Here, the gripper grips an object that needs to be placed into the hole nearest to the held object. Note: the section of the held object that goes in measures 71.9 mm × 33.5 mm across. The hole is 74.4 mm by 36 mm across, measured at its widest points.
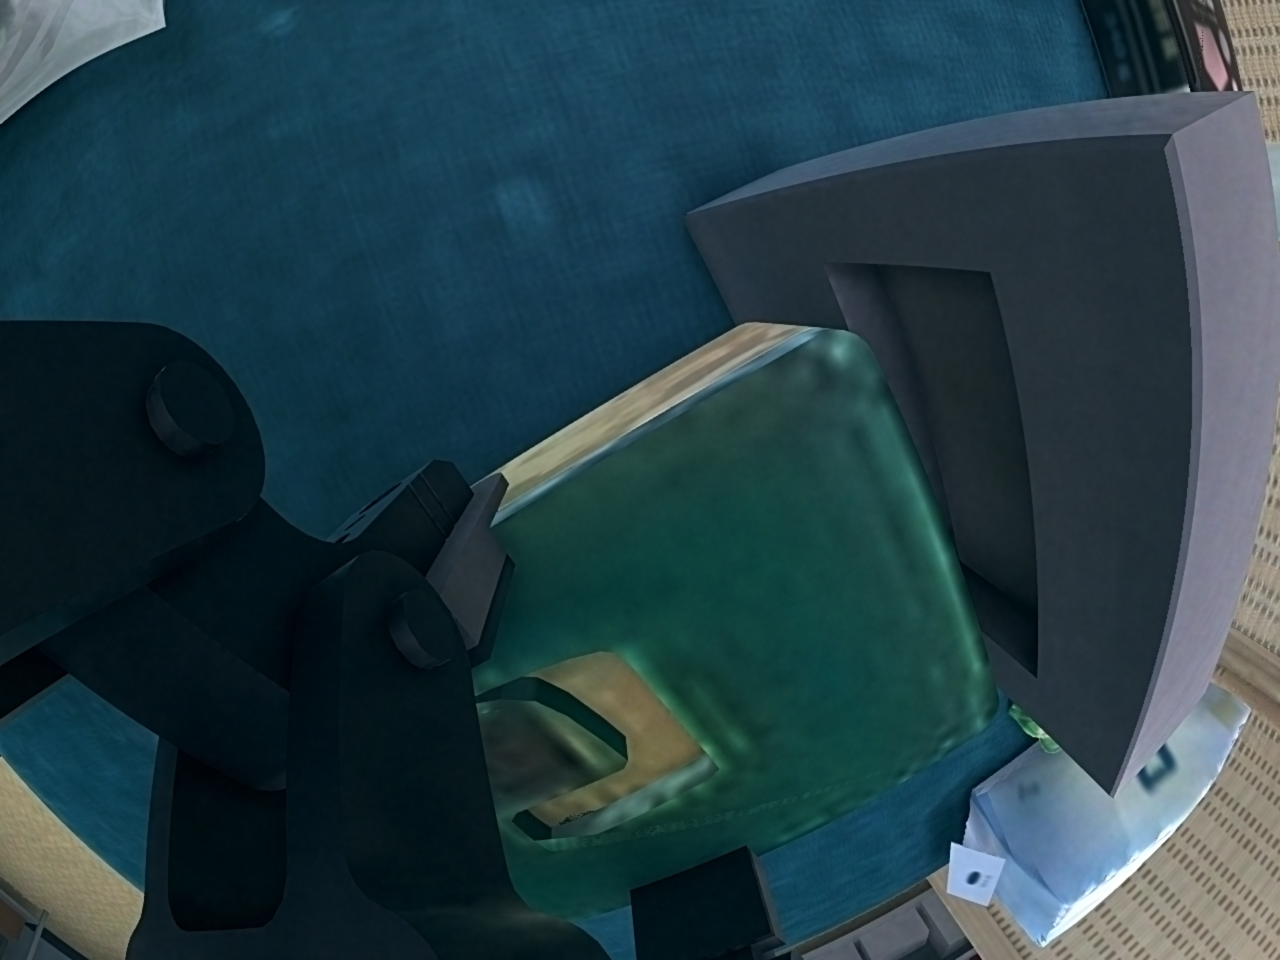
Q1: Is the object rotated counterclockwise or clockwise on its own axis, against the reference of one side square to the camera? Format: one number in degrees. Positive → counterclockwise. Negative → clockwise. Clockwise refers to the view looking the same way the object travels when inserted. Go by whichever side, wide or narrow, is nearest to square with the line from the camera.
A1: -35
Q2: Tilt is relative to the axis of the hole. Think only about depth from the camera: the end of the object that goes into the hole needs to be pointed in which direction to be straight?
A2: Away from the camera
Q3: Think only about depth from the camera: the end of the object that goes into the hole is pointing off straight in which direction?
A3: Toward the camera
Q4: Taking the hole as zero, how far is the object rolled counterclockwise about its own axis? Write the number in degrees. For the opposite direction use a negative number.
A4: +8
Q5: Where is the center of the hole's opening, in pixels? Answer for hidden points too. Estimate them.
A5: (954,484)
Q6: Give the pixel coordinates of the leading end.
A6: (899,519)
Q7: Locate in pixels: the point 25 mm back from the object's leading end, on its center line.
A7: (765,608)
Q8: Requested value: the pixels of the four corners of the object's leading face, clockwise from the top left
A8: (765,318), (859,325), (1002,710), (912,615)
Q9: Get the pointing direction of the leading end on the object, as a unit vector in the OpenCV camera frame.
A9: [0.84, -0.54, -0.09]
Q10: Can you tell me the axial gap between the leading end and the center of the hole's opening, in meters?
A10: 0.0115
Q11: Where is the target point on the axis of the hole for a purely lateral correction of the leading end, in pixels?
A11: (902,523)
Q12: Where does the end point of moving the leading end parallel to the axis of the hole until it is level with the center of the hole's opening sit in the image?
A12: (952,480)
